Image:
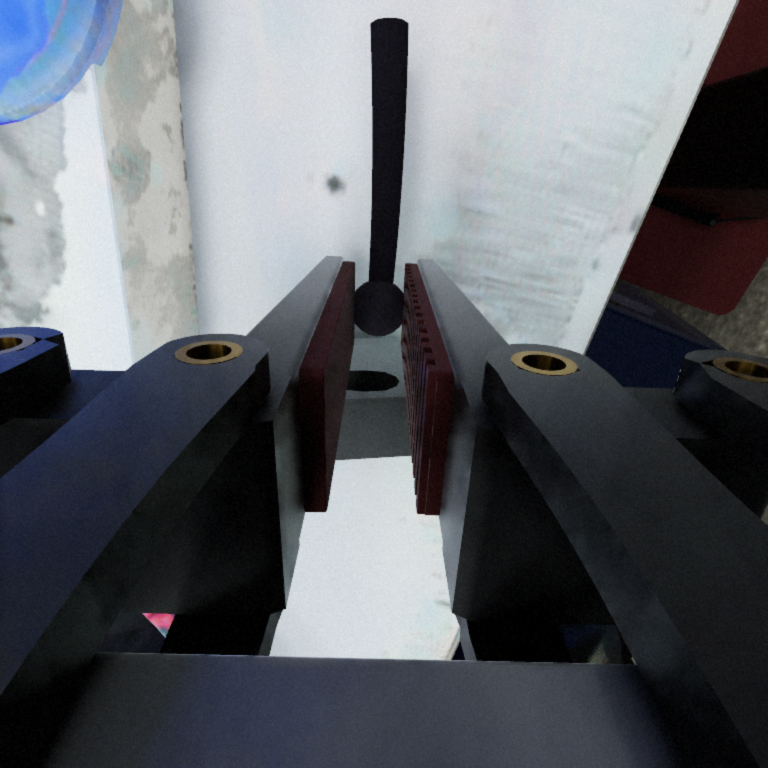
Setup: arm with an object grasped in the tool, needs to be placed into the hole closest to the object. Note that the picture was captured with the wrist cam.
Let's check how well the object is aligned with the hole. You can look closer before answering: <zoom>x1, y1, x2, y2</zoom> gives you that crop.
<zoom>210, 130, 540, 460</zoom>
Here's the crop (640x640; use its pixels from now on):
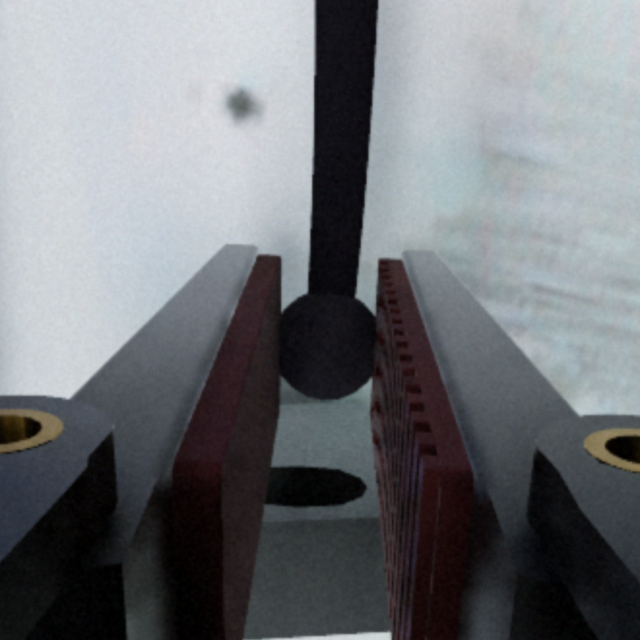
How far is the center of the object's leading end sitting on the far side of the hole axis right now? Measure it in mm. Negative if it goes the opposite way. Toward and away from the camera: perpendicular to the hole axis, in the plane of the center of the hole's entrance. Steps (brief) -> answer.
Leading end at x=325, y=399, hole at x=298, y=485
Gap along the axis ≈ 13.3 mm
Pushed straight in, it lands at x=323, y=491
Its miss has a component of 5.8 px to the near side
Scale that way ≈ 2.74 px/mm
Offset = 5.8 / 2.74 = 2.1 mm
=> -2.1
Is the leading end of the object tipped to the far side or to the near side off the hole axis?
near side
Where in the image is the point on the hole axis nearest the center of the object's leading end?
x=299, y=394
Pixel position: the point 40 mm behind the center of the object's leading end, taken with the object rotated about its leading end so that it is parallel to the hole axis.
x=332, y=71
